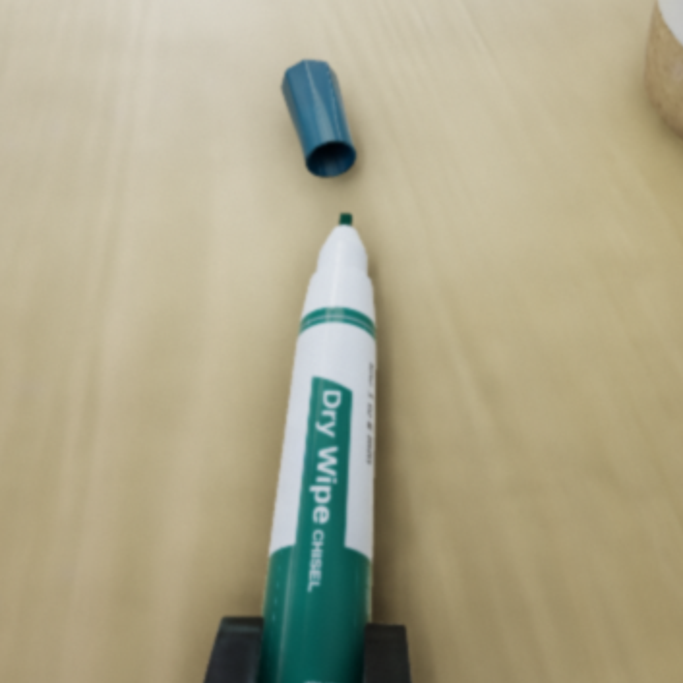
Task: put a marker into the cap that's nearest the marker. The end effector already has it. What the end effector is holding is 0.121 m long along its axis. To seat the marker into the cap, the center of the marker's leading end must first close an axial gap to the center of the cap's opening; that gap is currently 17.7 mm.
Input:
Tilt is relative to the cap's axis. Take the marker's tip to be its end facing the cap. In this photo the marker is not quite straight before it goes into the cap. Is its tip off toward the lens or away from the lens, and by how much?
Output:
Away from the lens, 7°
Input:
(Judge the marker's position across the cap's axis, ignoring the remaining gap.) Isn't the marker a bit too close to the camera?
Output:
No
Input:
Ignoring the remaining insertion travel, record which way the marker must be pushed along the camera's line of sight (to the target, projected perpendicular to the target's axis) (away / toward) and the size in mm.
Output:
Toward, 3.7 mm
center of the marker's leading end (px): (346, 215)
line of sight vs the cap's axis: 46°
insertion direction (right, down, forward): [-0.24, -0.71, 0.67]
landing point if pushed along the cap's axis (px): (332, 168)
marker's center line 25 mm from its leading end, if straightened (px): (368, 291)
